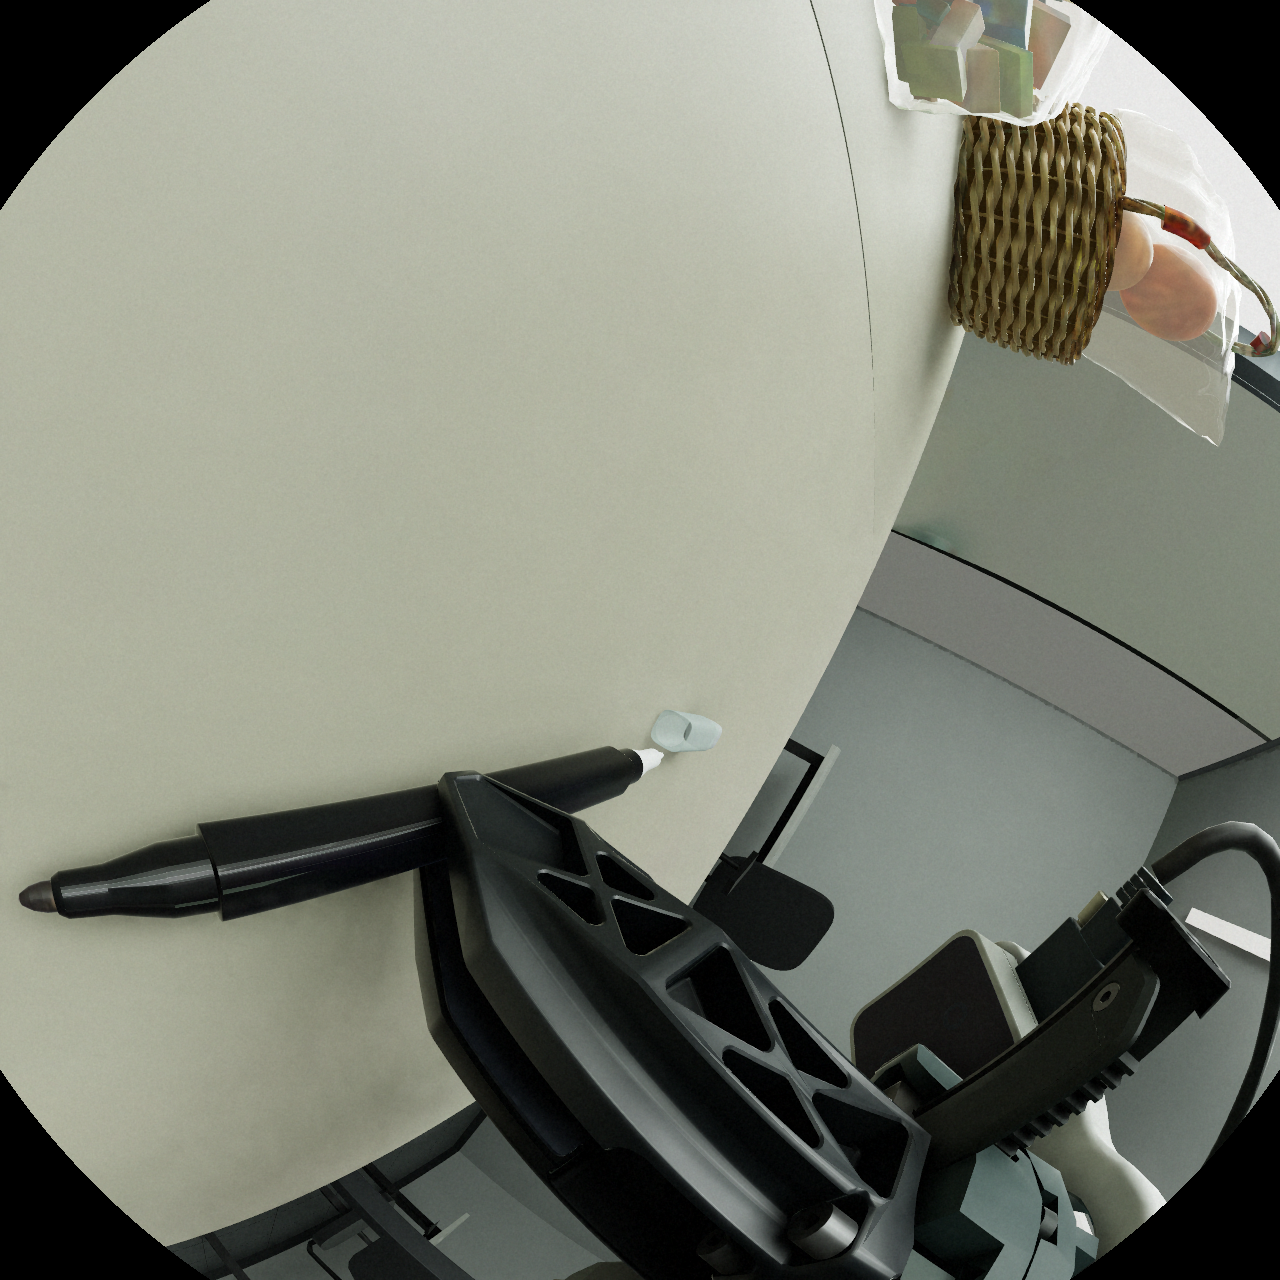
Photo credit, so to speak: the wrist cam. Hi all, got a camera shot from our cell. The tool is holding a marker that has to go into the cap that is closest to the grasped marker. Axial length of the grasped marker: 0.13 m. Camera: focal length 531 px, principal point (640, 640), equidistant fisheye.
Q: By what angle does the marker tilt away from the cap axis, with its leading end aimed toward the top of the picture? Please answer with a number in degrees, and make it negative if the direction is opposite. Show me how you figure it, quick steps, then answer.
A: Leading end at (662, 754)
50 mm back along its center line: (532, 795)
If it were straight, that would be at (552, 756)
The difference has a component of 41.0 px toward the bottom of the picture
At about 5.68 px/mm, that's 41.0 / 5.68 = 7.2 mm
Its tail end leans asin(7.2 / 50) = 8° that way, so its leading end points toward the top of the picture
=> 8
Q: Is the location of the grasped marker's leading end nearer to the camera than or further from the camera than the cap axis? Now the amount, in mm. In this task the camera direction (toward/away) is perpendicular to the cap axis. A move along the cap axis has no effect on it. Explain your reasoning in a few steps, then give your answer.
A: Leading end at (662, 754), cap at (670, 730)
Gap along the axis ≈ 10.2 mm
Pushed straight in, it lands at (676, 754)
Its miss has a component of 6.0 px nearer to the camera
Scale that way ≈ 3.42 px/mm
Offset = 6.0 / 3.42 = 1.8 mm
=> 1.8 mm nearer
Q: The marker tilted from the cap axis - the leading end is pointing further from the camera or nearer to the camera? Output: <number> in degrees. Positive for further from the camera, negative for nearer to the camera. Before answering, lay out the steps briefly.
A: Leading end at (662, 754)
50 mm back along its center line: (532, 795)
If it were straight, that would be at (552, 756)
The difference has a component of 20.9 px further from the camera
At about 4.72 px/mm, that's 20.9 / 4.72 = 4.4 mm
Its tail end leans asin(4.4 / 50) = 5° that way, so its leading end points nearer to the camera
=> -5
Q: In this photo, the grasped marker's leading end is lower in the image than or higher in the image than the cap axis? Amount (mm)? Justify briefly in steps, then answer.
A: Leading end at (662, 754), cap at (670, 730)
Gap along the axis ≈ 10.2 mm
Pushed straight in, it lands at (676, 754)
Its miss has a component of 23.3 px toward the bottom of the picture
Scale that way ≈ 3.64 px/mm
Offset = 23.3 / 3.64 = 6.4 mm
=> 6.4 mm lower
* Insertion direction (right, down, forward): [0.41, 0.18, 0.89]
